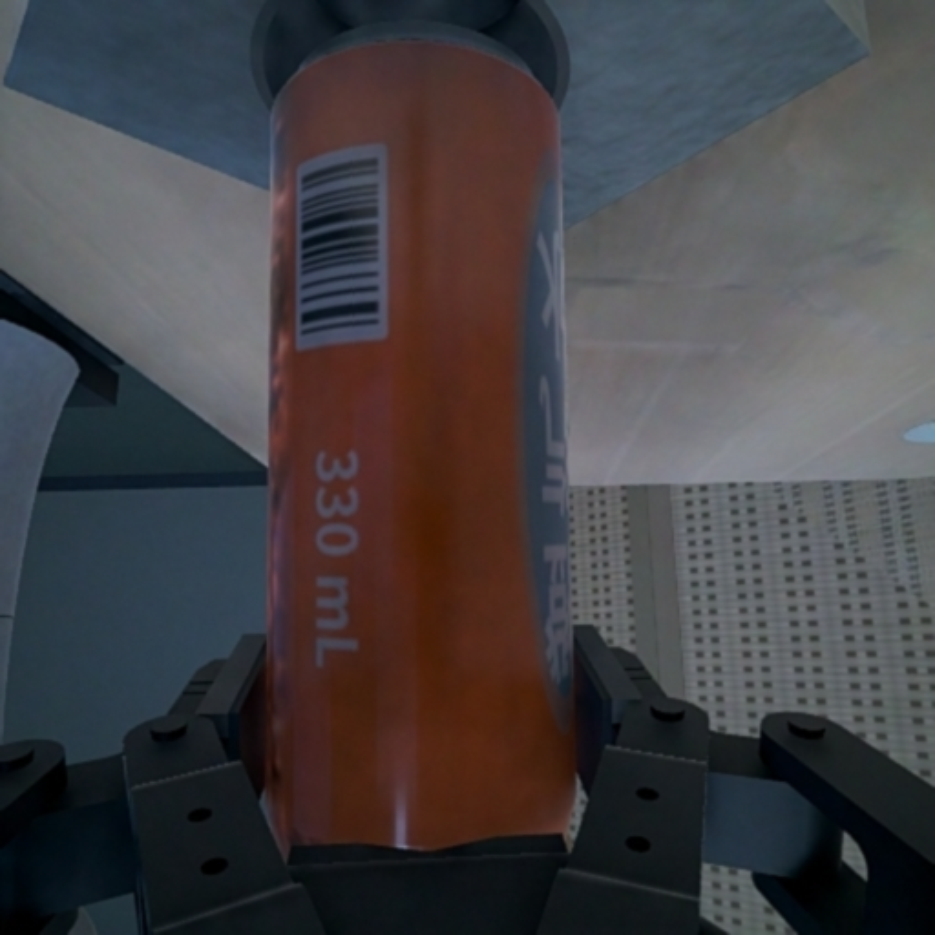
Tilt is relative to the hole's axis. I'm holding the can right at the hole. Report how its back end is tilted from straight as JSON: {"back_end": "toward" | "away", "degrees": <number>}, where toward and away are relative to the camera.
{"back_end": "away", "degrees": 8.7}

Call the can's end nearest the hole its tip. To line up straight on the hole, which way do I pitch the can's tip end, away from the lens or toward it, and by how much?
Away from the lens, 8.7°

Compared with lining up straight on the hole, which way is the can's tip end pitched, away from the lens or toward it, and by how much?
Toward the lens, 8.7°

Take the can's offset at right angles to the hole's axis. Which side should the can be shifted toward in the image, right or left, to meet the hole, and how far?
Left, 1.0 mm

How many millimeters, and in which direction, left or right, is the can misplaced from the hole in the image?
1.0 mm, right
